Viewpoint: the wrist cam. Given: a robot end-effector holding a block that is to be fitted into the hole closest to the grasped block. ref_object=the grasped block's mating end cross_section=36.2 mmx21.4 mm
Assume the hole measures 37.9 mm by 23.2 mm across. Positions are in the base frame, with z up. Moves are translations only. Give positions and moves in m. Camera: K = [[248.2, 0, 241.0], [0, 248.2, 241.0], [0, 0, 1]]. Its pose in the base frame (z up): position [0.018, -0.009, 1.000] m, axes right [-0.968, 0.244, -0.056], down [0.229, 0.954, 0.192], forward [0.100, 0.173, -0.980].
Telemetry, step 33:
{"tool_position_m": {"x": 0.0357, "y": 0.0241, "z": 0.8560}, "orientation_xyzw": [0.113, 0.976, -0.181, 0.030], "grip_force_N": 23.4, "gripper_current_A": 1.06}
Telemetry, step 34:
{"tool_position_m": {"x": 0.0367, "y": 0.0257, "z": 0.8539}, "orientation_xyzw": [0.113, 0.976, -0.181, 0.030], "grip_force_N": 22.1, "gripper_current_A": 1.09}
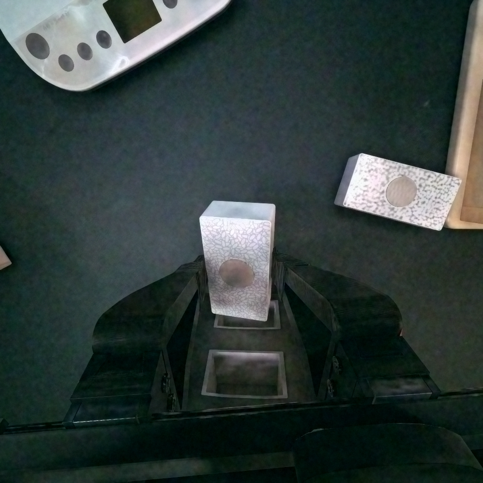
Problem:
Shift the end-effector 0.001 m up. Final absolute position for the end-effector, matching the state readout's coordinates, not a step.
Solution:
{"x": 0.0367, "y": 0.0257, "z": 0.8549}
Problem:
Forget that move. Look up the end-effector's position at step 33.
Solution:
{"x": 0.0357, "y": 0.0241, "z": 0.8560}
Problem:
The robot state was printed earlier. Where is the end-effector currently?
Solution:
{"x": 0.0367, "y": 0.0257, "z": 0.8539}
